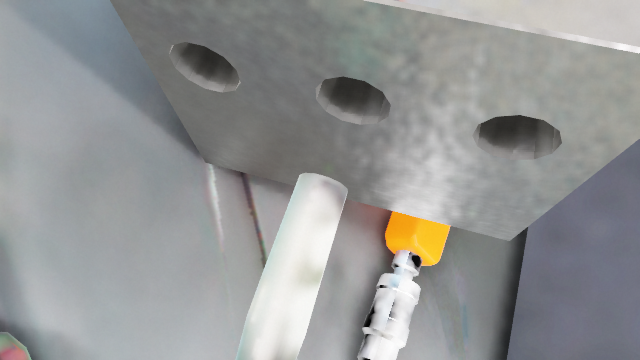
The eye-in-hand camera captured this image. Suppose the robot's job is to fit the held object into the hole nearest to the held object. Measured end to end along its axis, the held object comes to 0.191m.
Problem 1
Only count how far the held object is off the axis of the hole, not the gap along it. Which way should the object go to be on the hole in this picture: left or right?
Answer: right
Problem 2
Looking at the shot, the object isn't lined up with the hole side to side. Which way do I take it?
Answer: Right
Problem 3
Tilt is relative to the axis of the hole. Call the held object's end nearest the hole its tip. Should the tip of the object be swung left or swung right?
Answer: It should be swung left.
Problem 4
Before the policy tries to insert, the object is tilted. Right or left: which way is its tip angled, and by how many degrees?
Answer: Right, 2 degrees
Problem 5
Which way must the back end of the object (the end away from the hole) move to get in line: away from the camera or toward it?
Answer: Toward it
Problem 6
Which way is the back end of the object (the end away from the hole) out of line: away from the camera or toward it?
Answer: Away from the camera
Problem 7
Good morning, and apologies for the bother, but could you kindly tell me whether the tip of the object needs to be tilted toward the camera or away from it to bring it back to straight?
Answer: Away
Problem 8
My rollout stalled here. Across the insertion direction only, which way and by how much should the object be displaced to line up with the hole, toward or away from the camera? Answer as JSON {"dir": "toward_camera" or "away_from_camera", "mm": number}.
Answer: {"dir": "toward_camera", "mm": 3.4}
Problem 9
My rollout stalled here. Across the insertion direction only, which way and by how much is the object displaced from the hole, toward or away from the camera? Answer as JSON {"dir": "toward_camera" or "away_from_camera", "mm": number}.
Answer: {"dir": "away_from_camera", "mm": 3.4}
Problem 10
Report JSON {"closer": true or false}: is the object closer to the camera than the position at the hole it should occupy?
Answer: {"closer": false}
